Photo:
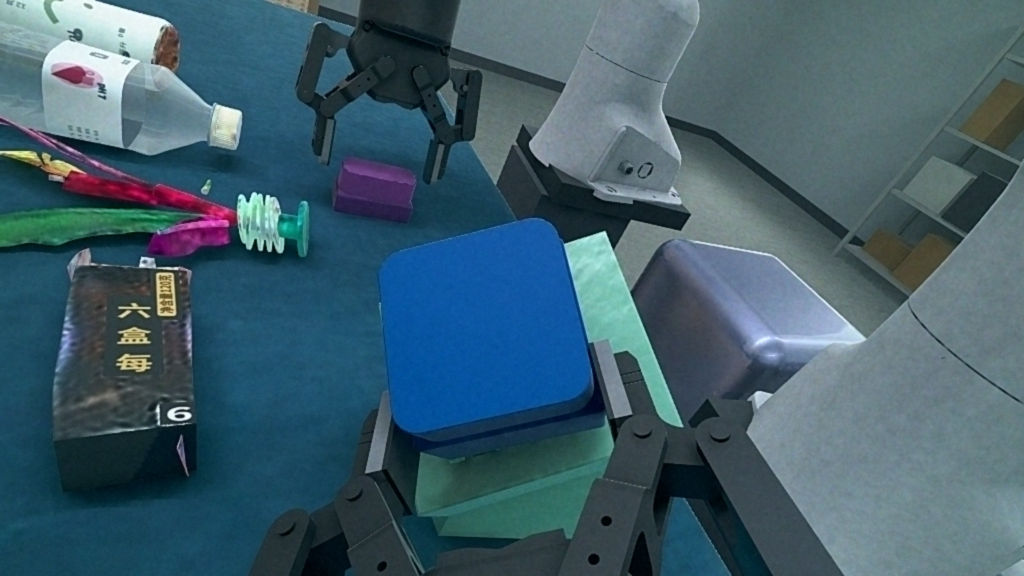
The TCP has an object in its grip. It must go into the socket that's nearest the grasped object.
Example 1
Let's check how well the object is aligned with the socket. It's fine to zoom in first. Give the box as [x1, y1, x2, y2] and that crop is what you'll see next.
[330, 176, 730, 576]
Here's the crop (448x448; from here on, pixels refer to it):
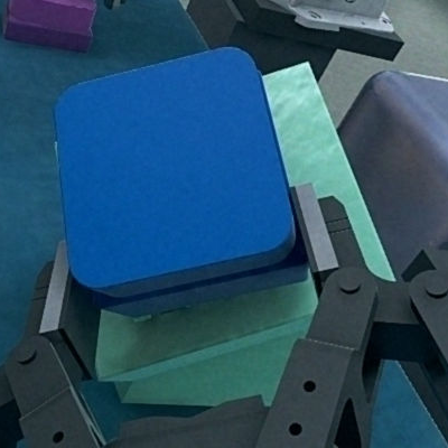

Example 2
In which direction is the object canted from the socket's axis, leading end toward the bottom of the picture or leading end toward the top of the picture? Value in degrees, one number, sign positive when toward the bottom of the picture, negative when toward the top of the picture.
-1.1

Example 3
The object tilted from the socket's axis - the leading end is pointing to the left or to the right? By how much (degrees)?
0.9° right

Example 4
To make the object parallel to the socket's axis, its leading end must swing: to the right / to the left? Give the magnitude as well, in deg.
0.9° left

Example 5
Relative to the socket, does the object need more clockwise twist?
No.

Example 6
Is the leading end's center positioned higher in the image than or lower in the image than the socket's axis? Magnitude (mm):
2.3 mm lower

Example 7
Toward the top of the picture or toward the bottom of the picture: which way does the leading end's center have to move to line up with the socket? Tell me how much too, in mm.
2.3 mm up
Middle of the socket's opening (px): (198, 209)
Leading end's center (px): (201, 210)
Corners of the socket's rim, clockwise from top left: (98, 157), (256, 107), (311, 268), (134, 323)
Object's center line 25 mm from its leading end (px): (188, 193)
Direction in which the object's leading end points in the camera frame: [0.17, 0.36, 0.92]
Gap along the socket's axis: 6.5 mm
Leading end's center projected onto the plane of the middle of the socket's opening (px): (204, 215)
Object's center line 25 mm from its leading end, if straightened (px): (190, 191)
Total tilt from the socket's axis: 1.4°
